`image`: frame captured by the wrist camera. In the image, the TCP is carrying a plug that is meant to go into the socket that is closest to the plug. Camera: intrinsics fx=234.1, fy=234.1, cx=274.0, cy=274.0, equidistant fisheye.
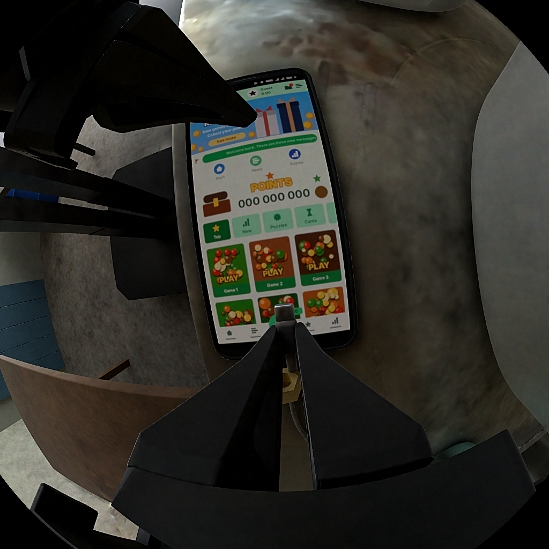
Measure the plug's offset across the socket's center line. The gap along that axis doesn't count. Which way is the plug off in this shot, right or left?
It's off to the right.
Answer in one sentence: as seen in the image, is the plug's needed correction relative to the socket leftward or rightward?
Its needed correction is leftward.
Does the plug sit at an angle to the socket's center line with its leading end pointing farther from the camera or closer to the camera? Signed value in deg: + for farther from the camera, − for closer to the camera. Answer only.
-14
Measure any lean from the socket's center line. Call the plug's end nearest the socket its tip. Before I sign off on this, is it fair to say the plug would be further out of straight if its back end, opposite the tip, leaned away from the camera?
Yes
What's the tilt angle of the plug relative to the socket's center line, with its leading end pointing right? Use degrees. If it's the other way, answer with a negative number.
-5
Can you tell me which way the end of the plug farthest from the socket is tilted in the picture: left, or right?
Right
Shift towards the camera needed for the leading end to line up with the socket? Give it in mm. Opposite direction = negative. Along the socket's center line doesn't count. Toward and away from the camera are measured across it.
3.2
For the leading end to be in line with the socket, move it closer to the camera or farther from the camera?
Closer
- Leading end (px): (292,369)
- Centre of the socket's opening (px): (283,380)
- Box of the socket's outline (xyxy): [274, 372, 291, 387]
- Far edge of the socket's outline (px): (281,373)
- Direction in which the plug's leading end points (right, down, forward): [0.14, 0.92, 0.37]
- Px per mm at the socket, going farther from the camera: 1.8
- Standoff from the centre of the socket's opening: 2.2 mm
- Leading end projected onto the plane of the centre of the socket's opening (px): (293,371)
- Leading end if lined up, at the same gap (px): (282,378)
